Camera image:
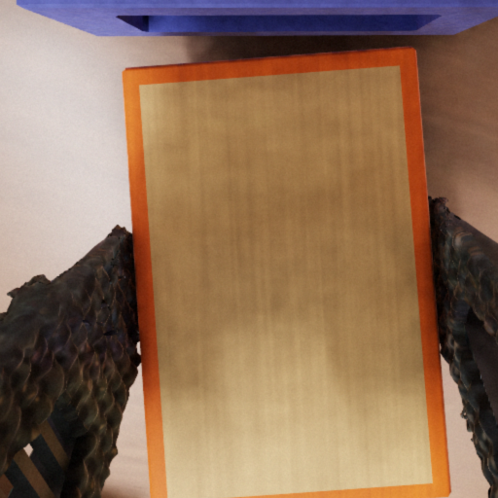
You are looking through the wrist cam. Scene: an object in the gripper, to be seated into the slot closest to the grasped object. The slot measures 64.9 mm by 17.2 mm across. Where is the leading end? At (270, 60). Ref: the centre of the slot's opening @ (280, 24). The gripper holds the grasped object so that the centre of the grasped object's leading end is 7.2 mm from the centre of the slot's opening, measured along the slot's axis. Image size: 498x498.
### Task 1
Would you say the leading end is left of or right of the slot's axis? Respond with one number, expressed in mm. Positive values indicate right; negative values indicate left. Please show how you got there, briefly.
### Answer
Leading end at (270, 60), slot at (280, 24)
Gap along the axis ≈ 7.2 mm
Pushed straight in, it lands at (270, 29)
Its miss has a component of 10.8 px left
Scale that way ≈ 4.45 px/mm
Offset = 10.8 / 4.45 = 2.4 mm
So: -2.4
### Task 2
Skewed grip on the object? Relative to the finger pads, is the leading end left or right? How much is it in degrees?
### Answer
Left, 1°
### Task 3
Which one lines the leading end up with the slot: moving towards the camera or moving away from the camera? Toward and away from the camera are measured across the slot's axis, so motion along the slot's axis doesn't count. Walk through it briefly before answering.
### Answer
Leading end at (270, 60), slot at (280, 24)
Gap along the axis ≈ 7.2 mm
Pushed straight in, it lands at (270, 29)
Its miss has a component of 5.2 px away from the camera
Scale that way ≈ 0.89 px/mm
Offset = 5.2 / 0.89 = 5.8 mm
So: Towards
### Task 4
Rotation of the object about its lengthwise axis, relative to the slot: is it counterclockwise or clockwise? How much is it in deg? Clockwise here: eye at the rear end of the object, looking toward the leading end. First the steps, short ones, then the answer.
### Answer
Across its leading end, its midline runs from (134, 70) to (407, 49)
Matched to the slot, that would run from (132, 70) to (405, 50)
So it's rolled about 2° counterclockwise
So: Counterclockwise, 2°
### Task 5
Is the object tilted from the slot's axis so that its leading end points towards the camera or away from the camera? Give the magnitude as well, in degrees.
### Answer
0°
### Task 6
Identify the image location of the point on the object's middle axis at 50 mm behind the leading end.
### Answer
(286, 276)
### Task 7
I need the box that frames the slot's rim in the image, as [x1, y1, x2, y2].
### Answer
[112, 14, 443, 32]
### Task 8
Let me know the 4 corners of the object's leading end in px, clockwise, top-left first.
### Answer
(118, 67), (417, 45), (398, 53), (147, 72)
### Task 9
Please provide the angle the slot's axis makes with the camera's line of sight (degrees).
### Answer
78°
